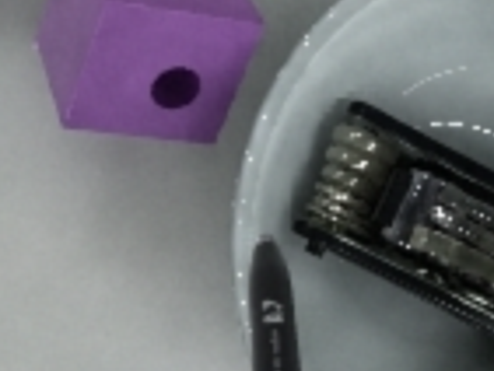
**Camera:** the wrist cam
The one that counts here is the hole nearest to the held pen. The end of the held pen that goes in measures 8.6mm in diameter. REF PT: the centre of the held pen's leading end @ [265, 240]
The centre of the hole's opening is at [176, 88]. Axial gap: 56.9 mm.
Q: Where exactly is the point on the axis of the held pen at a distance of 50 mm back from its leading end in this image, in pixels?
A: [275, 366]
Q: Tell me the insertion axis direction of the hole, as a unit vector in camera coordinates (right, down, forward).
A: [-0.30, -0.61, 0.74]
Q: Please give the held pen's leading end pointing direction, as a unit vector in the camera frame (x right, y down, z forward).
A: [-0.04, -0.36, 0.93]
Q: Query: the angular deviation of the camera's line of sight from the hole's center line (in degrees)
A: 39°
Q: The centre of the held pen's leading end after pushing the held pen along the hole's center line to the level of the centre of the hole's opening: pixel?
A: [196, 83]
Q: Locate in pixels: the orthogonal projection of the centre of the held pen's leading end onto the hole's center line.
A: [242, 246]
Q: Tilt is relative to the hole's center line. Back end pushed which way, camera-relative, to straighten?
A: Away from the camera.
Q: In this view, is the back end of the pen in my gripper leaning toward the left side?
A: Yes
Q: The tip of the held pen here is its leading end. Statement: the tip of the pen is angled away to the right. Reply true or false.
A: true
